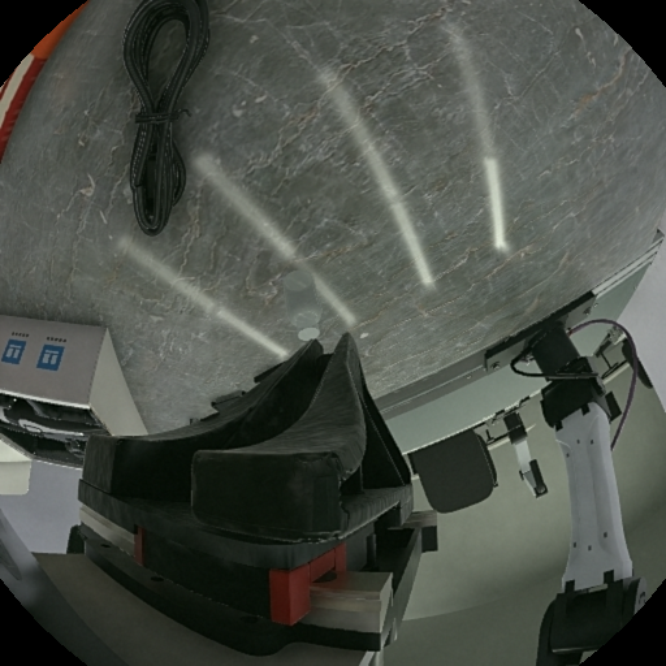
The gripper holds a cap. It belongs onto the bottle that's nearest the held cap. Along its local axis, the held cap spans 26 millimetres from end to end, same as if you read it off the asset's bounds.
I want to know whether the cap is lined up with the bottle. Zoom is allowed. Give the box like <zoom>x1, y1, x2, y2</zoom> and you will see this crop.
<zoom>270, 260, 410, 400</zoom>
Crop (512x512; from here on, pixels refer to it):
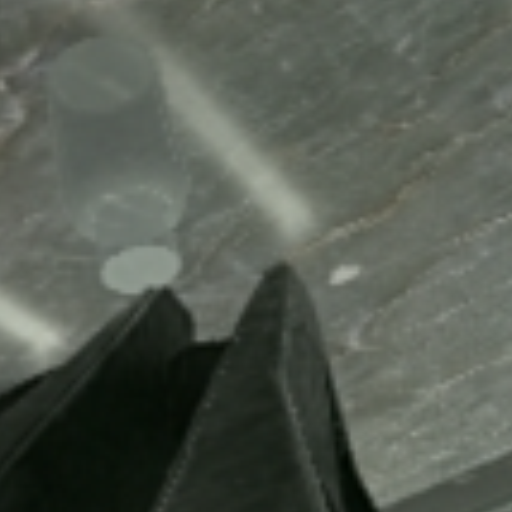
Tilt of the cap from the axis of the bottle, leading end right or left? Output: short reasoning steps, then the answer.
Leading end at (224, 360)
10 mm back along its center line: (228, 429)
If it were straight, that would be at (240, 423)
The difference has a component of 12.9 px left
At about 7.58 px/mm, that's 12.9 / 7.58 = 1.7 mm
Its back end leans asin(1.7 / 10) = 10° that way, so its leading end points right
Answer: right
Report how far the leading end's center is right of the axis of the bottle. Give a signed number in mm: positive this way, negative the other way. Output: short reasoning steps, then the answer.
Leading end at (224, 360), bottle at (140, 270)
Gap along the axis ≈ 18.9 mm
Pushed straight on, it lands at (198, 253)
Its miss has a component of 59.9 px right
Scale that way ≈ 6.82 px/mm
Offset = 59.9 / 6.82 = 8.8 mm
Answer: 8.8
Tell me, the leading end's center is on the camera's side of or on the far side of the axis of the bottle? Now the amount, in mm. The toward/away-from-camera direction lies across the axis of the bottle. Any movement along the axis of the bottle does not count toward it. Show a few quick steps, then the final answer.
Leading end at (224, 360), bottle at (140, 270)
Gap along the axis ≈ 18.9 mm
Pushed straight on, it lands at (198, 253)
Its miss has a component of 4.7 px towards the camera
Scale that way ≈ 4.0 px/mm
Offset = 4.7 / 4.0 = 1.2 mm
Answer: camera's side, 1.2 mm
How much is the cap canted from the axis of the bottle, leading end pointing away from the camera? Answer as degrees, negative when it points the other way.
-7
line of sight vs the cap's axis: 67°
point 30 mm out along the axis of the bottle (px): (177, 449)
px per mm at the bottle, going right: 6.8
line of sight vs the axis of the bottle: 54°
